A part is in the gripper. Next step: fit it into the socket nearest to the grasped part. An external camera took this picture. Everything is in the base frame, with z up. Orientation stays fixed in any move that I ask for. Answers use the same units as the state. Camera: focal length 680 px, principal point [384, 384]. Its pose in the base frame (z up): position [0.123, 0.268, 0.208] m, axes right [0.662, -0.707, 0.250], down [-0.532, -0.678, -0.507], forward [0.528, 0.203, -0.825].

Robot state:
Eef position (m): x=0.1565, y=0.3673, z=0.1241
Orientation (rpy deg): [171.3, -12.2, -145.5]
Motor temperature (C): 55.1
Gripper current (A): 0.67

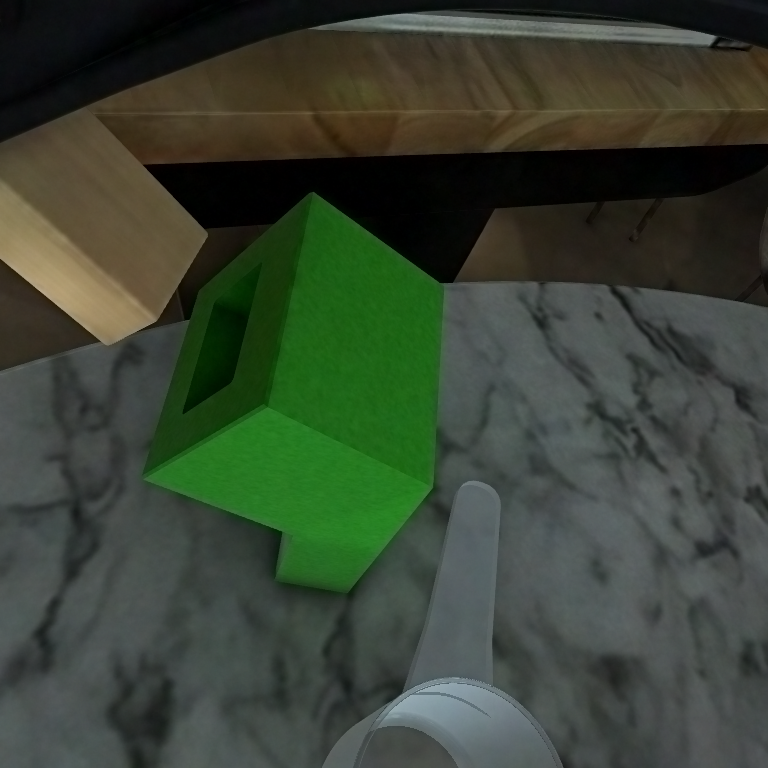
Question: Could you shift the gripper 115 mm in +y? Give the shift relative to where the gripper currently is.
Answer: x=0.0000, y=0.1150, z=0.0000
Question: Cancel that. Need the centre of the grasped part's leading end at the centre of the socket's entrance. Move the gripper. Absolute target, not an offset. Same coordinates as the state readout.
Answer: x=0.1639, y=0.3577, z=0.1131
